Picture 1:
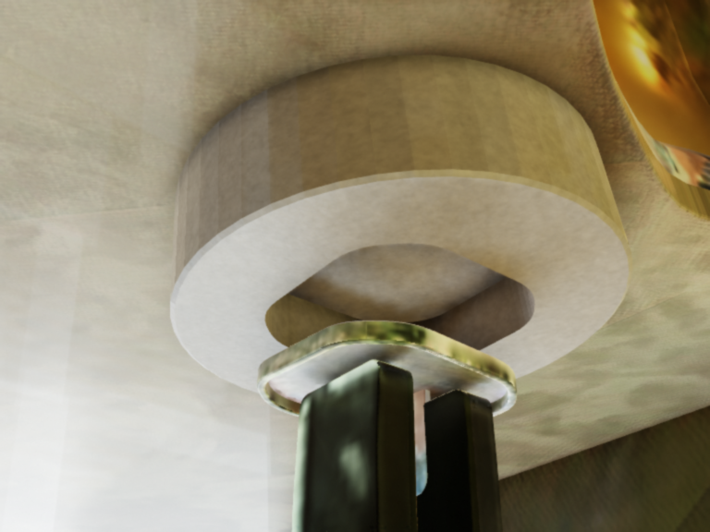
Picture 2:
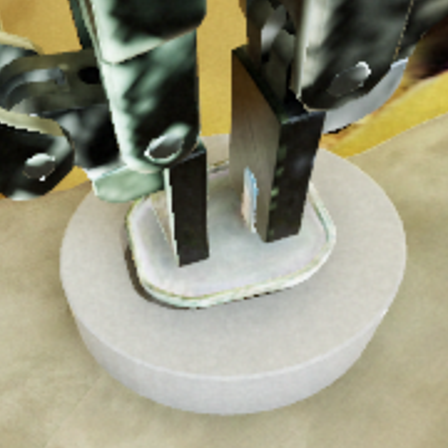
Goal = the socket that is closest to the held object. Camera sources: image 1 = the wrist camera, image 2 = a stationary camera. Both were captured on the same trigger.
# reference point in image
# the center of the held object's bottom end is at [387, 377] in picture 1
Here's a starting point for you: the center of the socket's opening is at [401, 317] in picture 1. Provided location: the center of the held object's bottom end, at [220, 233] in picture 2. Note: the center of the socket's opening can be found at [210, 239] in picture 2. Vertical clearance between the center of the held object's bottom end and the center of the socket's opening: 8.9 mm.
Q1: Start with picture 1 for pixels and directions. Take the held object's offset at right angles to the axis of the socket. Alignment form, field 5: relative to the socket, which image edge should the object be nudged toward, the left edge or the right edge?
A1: Right edge

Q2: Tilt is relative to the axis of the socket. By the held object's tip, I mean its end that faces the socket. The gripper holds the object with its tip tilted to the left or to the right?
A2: The tip is tilted to the right.

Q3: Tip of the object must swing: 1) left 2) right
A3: 1

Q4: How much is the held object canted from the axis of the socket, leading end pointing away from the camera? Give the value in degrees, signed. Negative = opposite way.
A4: -1.0

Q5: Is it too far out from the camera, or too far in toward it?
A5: Too far out from the camera, 3.9 mm.

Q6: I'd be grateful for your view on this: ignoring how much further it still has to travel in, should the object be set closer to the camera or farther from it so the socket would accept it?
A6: closer
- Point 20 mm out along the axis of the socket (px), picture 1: [416, 428]
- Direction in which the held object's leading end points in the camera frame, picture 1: [0.01, -0.85, 0.52]
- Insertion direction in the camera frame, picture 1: [-0.08, -0.84, 0.54]
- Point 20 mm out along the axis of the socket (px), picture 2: [212, 185]
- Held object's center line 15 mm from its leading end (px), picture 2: [220, 194]
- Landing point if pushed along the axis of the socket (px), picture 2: [218, 255]
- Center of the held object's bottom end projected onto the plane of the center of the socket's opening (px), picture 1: [382, 331]

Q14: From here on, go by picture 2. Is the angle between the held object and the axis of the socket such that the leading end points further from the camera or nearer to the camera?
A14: Further

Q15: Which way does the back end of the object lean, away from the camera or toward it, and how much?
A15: Toward the camera, 5.5 degrees.

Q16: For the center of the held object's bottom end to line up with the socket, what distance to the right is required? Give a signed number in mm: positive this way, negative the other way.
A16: -2.0
